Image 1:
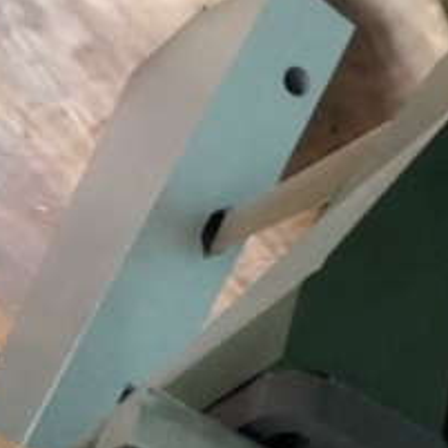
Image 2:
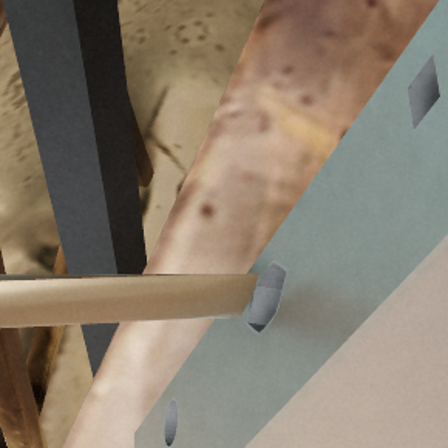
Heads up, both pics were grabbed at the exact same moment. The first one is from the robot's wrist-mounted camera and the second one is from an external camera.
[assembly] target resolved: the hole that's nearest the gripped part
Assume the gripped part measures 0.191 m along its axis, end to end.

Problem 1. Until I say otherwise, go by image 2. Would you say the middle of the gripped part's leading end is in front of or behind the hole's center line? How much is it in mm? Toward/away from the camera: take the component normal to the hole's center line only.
in front, 1.9 mm
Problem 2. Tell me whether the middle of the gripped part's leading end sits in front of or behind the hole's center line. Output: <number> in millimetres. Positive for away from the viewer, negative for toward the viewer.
-1.9
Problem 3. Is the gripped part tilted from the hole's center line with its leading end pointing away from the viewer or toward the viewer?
toward
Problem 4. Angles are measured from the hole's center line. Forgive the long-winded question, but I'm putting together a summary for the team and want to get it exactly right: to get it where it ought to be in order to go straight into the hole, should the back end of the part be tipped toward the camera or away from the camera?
Toward
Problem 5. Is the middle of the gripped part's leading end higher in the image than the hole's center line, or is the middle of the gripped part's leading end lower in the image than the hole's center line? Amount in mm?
0.0 mm
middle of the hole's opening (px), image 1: (218, 232)
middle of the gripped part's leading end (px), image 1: (218, 234)
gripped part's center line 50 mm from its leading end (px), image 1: (322, 182)
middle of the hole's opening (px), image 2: (266, 298)
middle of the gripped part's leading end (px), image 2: (249, 296)
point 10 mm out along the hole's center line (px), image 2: (201, 289)
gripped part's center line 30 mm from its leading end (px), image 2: (38, 300)
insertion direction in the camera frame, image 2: [0.95, 0.13, 0.27]
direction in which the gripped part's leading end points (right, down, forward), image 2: [0.98, -0.02, 0.20]
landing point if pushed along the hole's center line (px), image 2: (270, 299)
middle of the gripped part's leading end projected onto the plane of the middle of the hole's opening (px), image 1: (212, 235)
